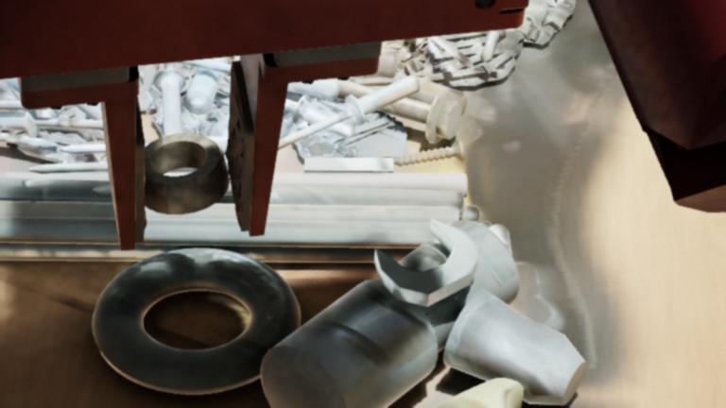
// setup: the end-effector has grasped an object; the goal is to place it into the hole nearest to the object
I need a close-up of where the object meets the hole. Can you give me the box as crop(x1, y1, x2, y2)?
crop(0, 40, 340, 380)
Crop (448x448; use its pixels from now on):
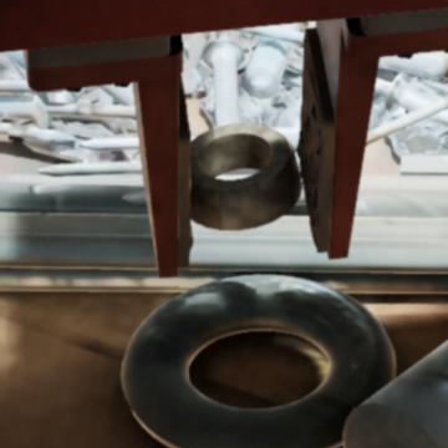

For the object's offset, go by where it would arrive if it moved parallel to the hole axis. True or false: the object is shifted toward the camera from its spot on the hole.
False

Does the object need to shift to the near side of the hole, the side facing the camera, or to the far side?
near

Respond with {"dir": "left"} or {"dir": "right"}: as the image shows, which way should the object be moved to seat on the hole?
{"dir": "right"}

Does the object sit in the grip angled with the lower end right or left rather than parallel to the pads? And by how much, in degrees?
right, 5.8°
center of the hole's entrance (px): (257, 350)
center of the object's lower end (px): (240, 192)
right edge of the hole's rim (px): (346, 345)
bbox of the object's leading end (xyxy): [179, 154, 302, 230]
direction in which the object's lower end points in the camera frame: [0.09, 0.78, 0.62]
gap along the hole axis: 32.6 mm
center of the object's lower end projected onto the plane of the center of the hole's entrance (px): (248, 327)
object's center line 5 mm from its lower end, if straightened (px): (239, 170)
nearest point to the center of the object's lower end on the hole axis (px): (251, 214)
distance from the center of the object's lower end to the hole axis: 7.1 mm
